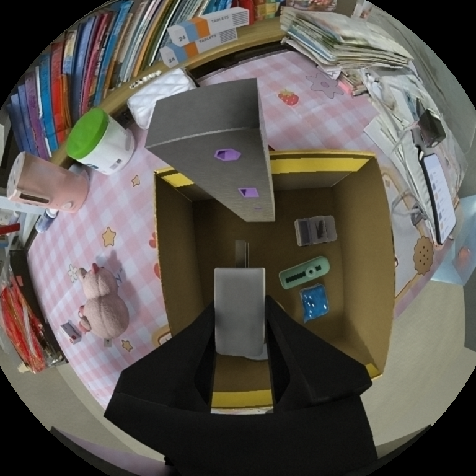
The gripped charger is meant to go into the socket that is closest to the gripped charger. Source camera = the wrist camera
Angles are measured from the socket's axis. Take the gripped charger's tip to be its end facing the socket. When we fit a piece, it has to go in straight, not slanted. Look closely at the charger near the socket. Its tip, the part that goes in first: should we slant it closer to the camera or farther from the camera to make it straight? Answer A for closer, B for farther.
A
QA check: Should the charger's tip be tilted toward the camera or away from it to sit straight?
The tip should be tilted 7° toward the camera.
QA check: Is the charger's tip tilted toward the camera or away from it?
The tip is tilted 7° away from the camera.
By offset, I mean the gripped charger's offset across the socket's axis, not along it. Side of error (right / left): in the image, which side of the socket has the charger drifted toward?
Left
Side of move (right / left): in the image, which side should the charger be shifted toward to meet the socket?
Right
